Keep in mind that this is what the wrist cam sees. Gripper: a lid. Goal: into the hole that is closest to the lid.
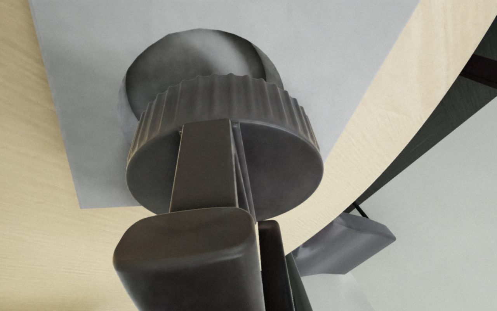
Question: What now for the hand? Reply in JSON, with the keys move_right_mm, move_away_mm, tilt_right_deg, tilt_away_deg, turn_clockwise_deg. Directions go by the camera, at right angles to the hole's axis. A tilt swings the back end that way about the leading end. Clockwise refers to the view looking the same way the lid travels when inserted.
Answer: {"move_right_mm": -3.3, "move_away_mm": -7.0, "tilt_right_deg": 12, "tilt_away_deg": -9, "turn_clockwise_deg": 0}

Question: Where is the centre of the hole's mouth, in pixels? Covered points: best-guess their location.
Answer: (210, 120)

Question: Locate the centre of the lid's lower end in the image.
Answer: (227, 147)

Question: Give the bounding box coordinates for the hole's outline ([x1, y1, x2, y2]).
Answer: [118, 29, 285, 179]

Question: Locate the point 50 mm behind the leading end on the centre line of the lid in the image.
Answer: (234, 284)

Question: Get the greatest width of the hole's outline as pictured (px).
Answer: 168 px

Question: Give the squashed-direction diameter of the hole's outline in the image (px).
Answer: 150 px

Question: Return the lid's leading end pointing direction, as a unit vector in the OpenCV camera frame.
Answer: [-0.10, -0.78, 0.62]

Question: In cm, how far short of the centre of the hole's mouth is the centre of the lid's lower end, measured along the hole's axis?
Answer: 1.33 cm

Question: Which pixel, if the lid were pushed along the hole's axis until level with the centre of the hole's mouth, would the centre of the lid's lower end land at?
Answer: (221, 130)

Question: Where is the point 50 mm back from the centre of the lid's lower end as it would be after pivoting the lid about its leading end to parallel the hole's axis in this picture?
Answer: (270, 265)
